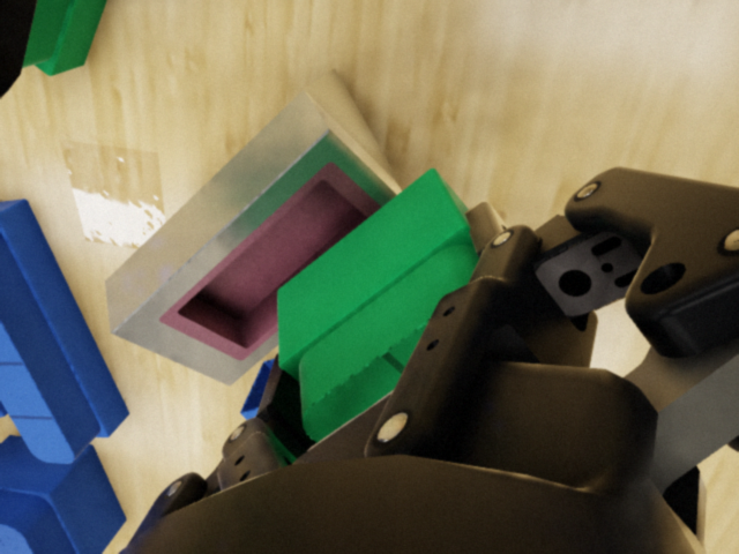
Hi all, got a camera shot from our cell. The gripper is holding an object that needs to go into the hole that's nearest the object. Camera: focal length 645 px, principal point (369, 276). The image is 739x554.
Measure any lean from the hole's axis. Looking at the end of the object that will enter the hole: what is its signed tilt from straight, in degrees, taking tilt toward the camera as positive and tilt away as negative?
-14°

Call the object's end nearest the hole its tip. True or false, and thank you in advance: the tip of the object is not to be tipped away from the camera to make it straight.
True

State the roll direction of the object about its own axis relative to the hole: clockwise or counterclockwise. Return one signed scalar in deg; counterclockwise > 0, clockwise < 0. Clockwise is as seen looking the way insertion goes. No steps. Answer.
-1

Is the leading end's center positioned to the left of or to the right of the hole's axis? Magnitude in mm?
right, 30.0 mm

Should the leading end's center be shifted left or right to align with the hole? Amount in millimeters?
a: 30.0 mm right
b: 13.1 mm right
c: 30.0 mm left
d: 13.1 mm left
c

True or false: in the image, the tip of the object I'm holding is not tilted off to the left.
True

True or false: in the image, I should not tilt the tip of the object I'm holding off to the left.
False

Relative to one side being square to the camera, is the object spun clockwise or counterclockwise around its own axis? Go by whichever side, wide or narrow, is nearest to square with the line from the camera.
counterclockwise

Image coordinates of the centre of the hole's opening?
(281, 271)

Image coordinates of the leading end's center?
(382, 263)

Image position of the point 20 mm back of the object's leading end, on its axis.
(393, 297)

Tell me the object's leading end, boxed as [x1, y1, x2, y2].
[275, 165, 490, 347]

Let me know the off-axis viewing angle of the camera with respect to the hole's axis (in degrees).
43 deg

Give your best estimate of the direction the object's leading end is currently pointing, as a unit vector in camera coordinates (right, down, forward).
[-0.13, -0.52, 0.84]

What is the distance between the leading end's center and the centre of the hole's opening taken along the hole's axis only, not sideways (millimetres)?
12.7 mm

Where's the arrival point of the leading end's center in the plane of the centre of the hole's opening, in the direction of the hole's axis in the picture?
(368, 239)

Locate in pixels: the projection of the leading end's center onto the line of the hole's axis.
(292, 296)
